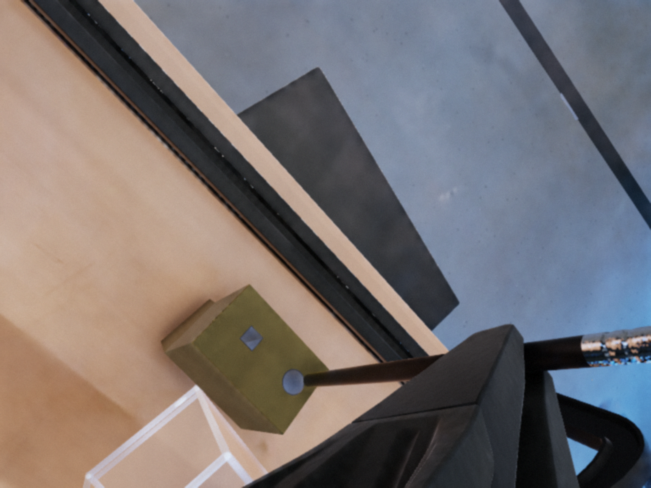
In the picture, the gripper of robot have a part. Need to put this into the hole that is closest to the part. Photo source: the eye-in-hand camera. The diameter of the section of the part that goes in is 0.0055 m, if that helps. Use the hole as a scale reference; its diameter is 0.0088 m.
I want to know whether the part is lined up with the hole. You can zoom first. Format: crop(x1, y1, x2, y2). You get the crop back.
crop(250, 340, 350, 440)
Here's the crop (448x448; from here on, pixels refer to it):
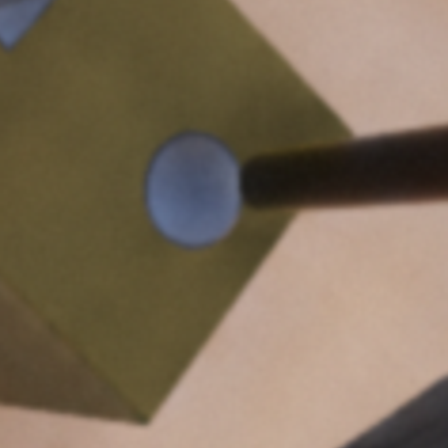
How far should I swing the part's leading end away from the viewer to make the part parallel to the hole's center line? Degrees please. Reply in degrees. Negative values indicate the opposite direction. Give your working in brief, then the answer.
Leading end at (256, 183)
20 mm back along its center line: (391, 169)
If it were straight, that would be at (389, 174)
The difference has a component of 2.5 px away from the viewer
At about 11.24 px/mm, that's 2.5 / 11.24 = 0.2 mm
Its rear end leans asin(0.2 / 20) = 1° that way, so its leading end points toward the viewer
Answer: +1
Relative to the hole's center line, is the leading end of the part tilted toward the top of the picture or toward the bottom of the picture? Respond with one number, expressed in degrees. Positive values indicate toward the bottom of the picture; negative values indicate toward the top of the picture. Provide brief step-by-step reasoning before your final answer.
Leading end at (256, 183)
20 mm back along its center line: (391, 169)
If it were straight, that would be at (389, 174)
The difference has a component of 4.9 px toward the top of the picture
At about 14.03 px/mm, that's 4.9 / 14.03 = 0.3 mm
Its rear end leans asin(0.3 / 20) = 1° that way, so its leading end points toward the bottom of the picture
Answer: +1
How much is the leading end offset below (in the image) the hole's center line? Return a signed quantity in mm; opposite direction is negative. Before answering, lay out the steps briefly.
Leading end at (256, 183), hole at (194, 189)
Gap along the axis ≈ 7.8 mm
Pushed straight in, it lands at (211, 186)
Its miss has a component of 2.2 px toward the top of the picture
Scale that way ≈ 12.24 px/mm
Offset = 2.2 / 12.24 = 0.2 mm
Answer: -0.2
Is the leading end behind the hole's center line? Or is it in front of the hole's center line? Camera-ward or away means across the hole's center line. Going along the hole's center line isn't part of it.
Behind
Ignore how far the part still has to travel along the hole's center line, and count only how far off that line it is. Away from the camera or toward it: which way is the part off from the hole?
away
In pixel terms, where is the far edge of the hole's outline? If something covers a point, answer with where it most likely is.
(240, 186)
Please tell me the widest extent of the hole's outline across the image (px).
109 px
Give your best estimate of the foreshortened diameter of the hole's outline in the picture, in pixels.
92 px
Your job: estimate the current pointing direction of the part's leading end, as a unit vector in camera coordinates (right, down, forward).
[-0.53, 0.30, 0.79]
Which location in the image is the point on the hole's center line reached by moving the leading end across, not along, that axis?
(239, 186)
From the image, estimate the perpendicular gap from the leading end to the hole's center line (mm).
1.7 mm
